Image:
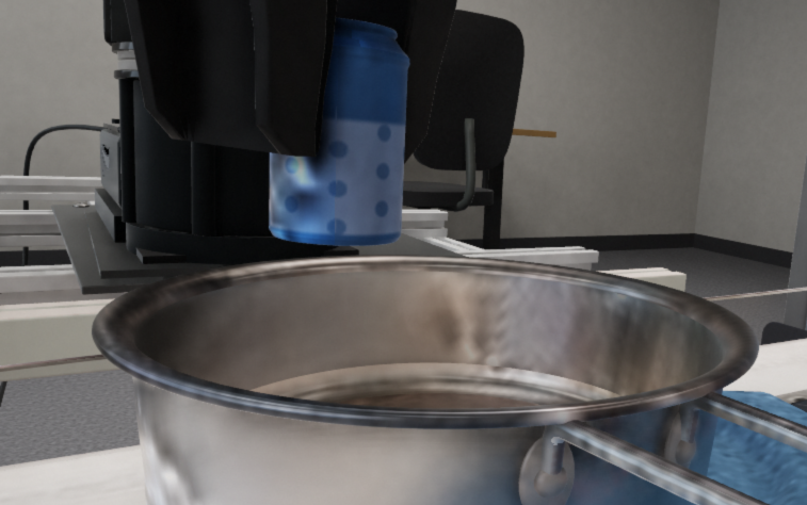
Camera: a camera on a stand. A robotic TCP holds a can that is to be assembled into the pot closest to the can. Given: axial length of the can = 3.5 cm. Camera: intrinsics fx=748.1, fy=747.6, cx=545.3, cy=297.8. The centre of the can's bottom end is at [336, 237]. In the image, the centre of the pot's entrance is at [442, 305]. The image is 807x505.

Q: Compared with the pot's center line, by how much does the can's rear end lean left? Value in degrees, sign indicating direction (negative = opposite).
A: -1
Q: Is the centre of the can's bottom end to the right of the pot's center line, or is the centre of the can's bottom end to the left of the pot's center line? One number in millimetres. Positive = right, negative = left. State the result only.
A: -17.6
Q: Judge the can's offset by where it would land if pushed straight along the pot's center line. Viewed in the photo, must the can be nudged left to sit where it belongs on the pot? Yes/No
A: No
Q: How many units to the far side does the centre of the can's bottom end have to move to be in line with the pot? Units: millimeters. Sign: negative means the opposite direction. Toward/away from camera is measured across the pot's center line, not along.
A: -12.4
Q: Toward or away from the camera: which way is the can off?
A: Away from the camera
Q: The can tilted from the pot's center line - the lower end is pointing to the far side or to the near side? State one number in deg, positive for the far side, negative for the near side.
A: -1
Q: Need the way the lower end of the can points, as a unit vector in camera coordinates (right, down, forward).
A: [-0.08, 0.98, 0.20]
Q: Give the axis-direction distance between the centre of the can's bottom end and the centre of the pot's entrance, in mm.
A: 8.7 mm
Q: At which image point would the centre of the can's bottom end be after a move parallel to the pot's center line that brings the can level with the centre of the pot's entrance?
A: [336, 286]
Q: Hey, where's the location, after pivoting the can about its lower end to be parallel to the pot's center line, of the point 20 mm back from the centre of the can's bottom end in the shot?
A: [337, 116]
